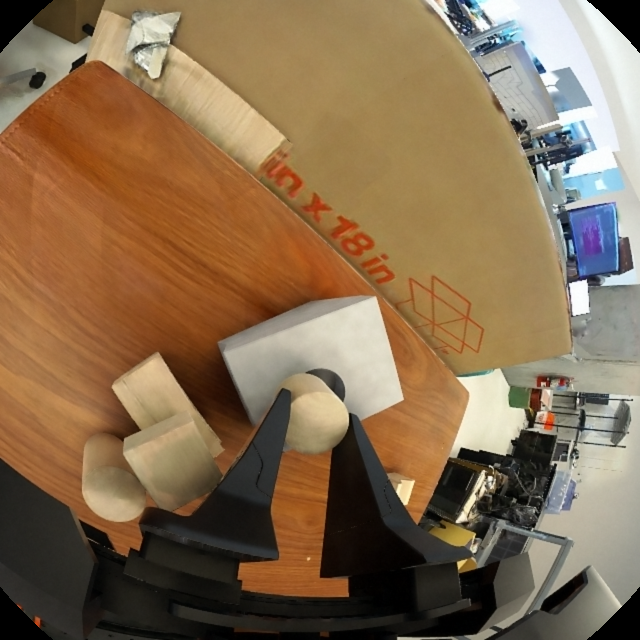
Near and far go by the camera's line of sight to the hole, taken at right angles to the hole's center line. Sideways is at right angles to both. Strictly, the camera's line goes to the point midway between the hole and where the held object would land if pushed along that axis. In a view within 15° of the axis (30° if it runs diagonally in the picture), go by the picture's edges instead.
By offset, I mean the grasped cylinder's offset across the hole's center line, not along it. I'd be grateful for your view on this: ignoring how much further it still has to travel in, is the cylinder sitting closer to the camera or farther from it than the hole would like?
closer

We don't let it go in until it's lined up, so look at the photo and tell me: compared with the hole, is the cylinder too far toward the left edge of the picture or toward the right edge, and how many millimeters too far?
Toward the left edge, 9.1 mm

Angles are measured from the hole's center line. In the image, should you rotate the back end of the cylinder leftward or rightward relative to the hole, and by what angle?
Leftward, 2°
